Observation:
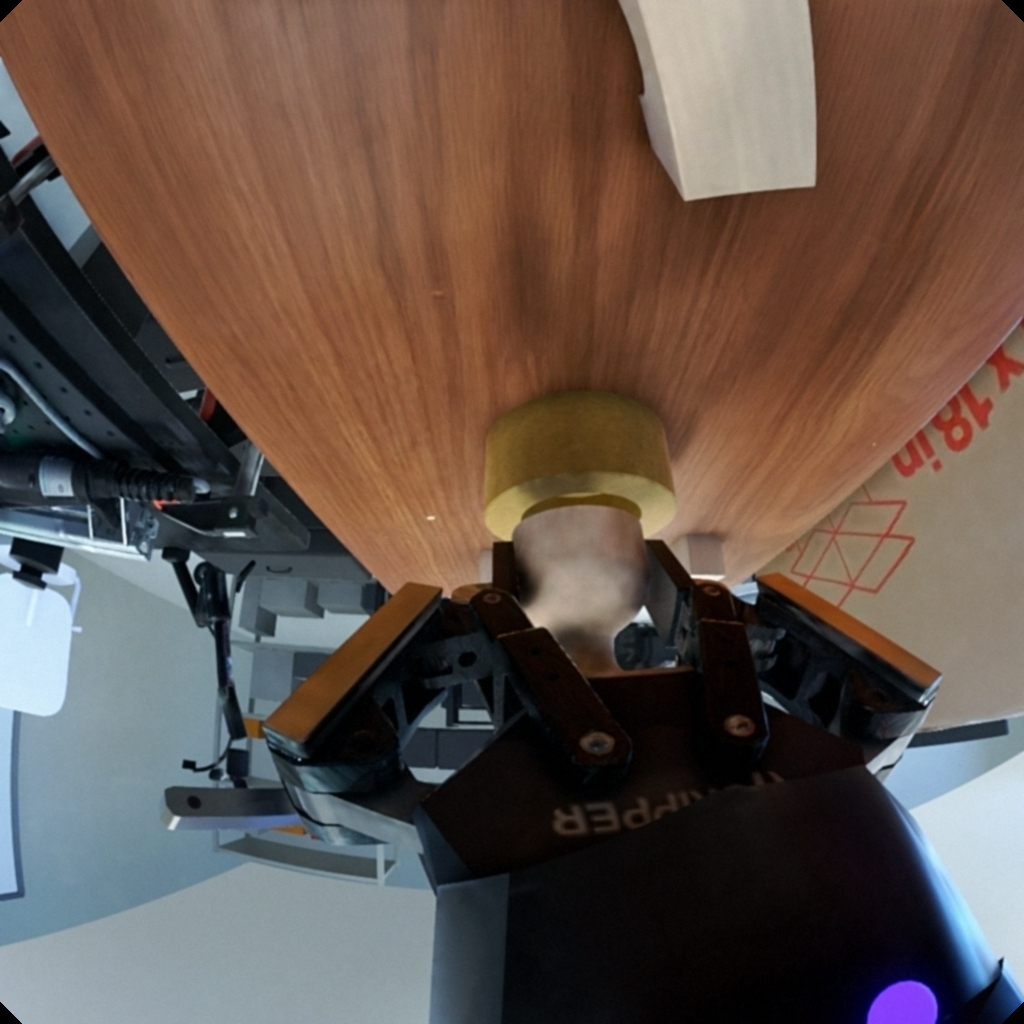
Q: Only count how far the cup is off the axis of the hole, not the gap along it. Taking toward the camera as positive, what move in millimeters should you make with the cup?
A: -27.7 mm
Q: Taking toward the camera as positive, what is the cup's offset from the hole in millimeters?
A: 27.7 mm
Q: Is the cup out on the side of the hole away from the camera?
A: No
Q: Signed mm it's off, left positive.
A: 2.0 mm
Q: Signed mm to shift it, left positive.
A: -2.0 mm
